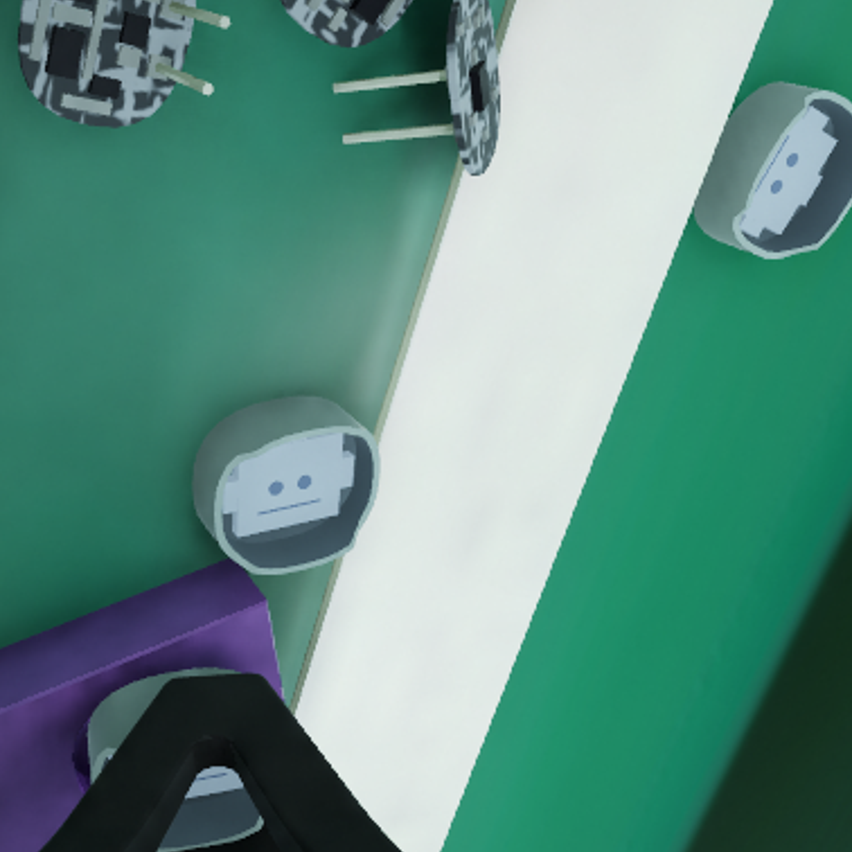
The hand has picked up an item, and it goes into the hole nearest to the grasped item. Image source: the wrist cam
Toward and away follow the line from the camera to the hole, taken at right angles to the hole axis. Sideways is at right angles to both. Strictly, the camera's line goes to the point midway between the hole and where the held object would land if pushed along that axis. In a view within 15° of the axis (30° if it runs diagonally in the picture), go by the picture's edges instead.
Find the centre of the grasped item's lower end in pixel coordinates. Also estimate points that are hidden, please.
[181, 730]

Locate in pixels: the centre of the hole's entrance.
[162, 741]

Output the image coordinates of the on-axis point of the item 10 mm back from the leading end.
[190, 780]

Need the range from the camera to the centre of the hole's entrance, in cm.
18.6 cm

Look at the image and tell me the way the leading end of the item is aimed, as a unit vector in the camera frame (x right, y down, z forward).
[-0.12, -0.47, 0.87]

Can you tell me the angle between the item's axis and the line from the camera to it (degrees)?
46

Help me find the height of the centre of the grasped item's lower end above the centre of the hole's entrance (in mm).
6

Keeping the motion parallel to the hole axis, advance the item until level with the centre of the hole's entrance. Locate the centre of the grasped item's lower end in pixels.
[167, 705]

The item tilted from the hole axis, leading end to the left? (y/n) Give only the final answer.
no

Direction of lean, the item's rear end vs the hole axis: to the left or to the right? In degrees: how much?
14° left

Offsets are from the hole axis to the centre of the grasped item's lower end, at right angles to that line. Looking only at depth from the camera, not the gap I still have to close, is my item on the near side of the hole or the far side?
It's on the near side.

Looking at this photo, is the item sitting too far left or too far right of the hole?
It's sitting too far right.

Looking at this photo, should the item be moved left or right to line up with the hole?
It should be moved left.
